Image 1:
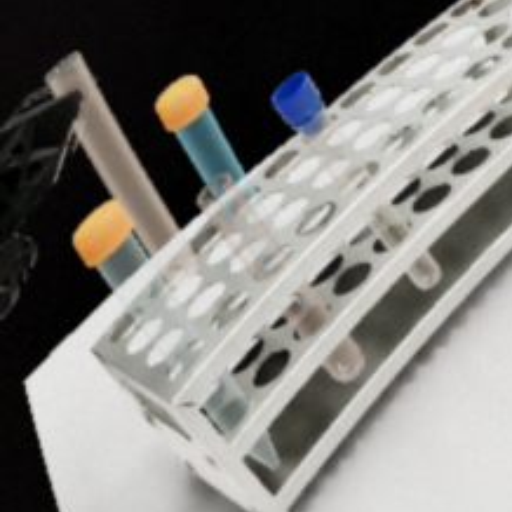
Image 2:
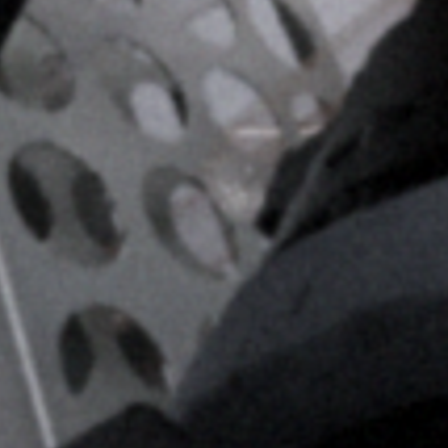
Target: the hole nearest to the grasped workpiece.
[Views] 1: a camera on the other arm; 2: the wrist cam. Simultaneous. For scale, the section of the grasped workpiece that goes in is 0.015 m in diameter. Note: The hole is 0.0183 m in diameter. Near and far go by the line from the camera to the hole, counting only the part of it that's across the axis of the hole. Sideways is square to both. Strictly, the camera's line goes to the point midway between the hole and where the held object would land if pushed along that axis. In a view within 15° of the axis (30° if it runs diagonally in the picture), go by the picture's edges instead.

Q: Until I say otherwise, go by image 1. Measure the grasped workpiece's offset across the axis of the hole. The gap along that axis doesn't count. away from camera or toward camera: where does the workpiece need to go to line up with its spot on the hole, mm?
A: away from camera, 3.9 mm
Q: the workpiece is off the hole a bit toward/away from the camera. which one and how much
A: toward, 3.9 mm
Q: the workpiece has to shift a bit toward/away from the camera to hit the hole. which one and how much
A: away, 3.9 mm
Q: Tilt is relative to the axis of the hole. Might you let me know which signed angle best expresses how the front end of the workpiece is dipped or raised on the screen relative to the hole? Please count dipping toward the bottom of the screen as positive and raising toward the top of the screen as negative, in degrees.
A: +2°
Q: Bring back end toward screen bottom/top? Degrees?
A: Toward screen bottom, 2°
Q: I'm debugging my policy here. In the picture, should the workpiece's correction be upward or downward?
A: Downward
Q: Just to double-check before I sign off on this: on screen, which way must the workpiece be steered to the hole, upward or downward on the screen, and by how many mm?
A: Downward, 3.8 mm
